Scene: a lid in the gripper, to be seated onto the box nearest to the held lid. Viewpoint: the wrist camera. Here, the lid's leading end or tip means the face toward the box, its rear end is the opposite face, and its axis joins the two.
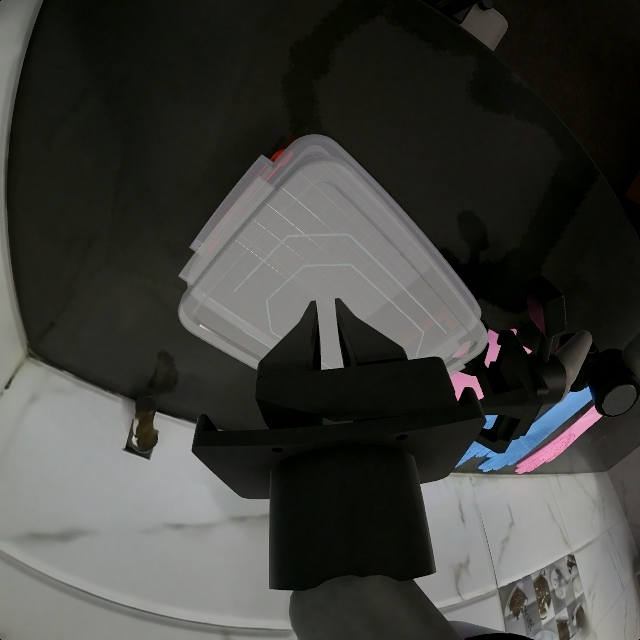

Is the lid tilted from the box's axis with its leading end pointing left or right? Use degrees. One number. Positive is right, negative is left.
-1
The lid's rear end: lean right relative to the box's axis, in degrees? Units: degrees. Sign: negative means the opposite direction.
1
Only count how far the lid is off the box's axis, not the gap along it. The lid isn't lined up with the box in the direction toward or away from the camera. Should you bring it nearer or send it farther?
Nearer
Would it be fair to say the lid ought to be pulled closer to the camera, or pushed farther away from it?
pulled
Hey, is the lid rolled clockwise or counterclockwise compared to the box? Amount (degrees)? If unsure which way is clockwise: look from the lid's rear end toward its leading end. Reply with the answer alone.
clockwise, 1°
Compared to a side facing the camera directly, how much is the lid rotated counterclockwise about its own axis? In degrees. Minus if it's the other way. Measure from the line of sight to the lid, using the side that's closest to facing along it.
34
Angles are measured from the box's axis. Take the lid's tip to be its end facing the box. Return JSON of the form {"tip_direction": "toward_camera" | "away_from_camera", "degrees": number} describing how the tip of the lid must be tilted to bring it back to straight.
{"tip_direction": "away_from_camera", "degrees": 4}
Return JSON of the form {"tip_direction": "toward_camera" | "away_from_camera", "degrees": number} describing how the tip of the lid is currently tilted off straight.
{"tip_direction": "toward_camera", "degrees": 4}
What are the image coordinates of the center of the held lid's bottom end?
(349, 325)
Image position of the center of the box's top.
(346, 303)
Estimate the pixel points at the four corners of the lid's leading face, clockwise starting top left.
(322, 138), (491, 336), (359, 414), (171, 310)
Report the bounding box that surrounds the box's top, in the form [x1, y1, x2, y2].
[186, 140, 477, 399]
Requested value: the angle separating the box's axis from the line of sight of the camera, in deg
36°
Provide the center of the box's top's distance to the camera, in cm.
21.3 cm
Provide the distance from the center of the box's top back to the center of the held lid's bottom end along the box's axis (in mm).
9 mm
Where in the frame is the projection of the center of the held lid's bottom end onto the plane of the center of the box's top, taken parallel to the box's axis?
(348, 317)
